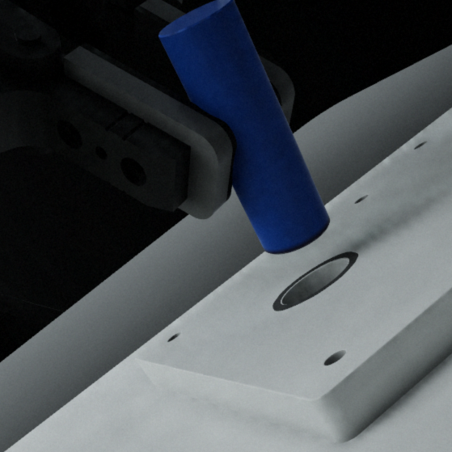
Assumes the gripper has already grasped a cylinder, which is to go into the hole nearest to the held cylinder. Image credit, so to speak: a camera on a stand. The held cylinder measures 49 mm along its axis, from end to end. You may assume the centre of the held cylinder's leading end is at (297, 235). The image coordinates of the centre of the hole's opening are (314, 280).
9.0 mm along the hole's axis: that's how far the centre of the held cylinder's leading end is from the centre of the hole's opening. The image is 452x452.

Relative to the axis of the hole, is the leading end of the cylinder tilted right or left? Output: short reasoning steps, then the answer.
Leading end at (297, 235)
30 mm back along its center line: (238, 108)
If it were straight, that would be at (220, 113)
The difference has a component of 17.1 px right
At about 4.9 px/mm, that's 17.1 / 4.9 = 3.5 mm
Its tail end leans asin(3.5 / 30) = 7° that way, so its leading end points left
=> Left
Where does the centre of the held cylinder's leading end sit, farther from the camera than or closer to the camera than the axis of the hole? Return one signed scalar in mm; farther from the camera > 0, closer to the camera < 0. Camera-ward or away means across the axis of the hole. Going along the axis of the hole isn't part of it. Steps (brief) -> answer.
Leading end at (297, 235), hole at (314, 280)
Gap along the axis ≈ 9.0 mm
Pushed straight in, it lands at (318, 268)
Its miss has a component of 7.8 px farther from the camera
Scale that way ≈ 1.07 px/mm
Offset = 7.8 / 1.07 = 7.3 mm
=> 7.3
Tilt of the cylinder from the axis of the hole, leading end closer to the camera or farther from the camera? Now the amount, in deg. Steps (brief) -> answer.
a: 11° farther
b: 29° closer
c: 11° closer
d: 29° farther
If it were straight, the cylinder would be seen about 79° from end-on
It's seen about 68° from end-on
Its tail end leans 79 - 68 = 11° closer to the camera, so its leading end points farther from the camera
=> a
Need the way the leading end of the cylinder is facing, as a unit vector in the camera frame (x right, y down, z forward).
[0.39, 0.75, 0.54]
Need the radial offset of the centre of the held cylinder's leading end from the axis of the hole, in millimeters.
7.5
